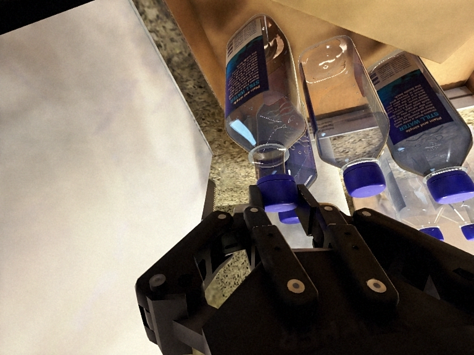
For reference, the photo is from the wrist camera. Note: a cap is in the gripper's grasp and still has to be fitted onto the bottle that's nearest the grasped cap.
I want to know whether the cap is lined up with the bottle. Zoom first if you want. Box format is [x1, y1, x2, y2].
[230, 150, 330, 250]
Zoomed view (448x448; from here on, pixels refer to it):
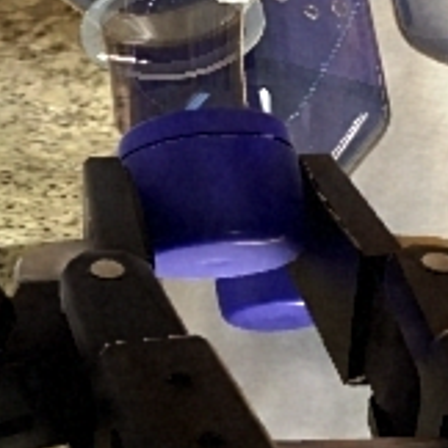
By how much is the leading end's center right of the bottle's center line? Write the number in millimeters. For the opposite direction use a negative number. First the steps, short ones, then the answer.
Leading end at [202, 137], bottle at [180, 118]
Gap along the axis ≈ 4.2 mm
Pushed straight on, it lands at [199, 116]
Its miss has a component of 19.5 px right
Scale that way ≈ 5.85 px/mm
Offset = 19.5 / 5.85 = 3.3 mm
Answer: 3.3
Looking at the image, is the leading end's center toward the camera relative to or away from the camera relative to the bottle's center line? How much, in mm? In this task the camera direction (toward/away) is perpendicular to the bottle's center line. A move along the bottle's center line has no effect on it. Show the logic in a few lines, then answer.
Leading end at [202, 137], bottle at [180, 118]
Gap along the axis ≈ 4.2 mm
Pushed straight on, it lands at [199, 116]
Its miss has a component of 0.7 px toward the camera
Scale that way ≈ 2.77 px/mm
Offset = 0.7 / 2.77 = 0.3 mm
Answer: toward, 0.3 mm
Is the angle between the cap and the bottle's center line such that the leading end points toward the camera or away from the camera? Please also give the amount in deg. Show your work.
If it were straight, the cap would be seen about 62° from end-on
It's seen about 70° from end-on
Its rear end leans 70 - 62 = 8° away from the camera, so its leading end points toward the camera
Answer: toward, 8 deg
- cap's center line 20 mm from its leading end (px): [214, 251]
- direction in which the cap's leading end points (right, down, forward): [-0.03, -0.93, 0.36]
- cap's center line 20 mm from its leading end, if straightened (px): [213, 246]
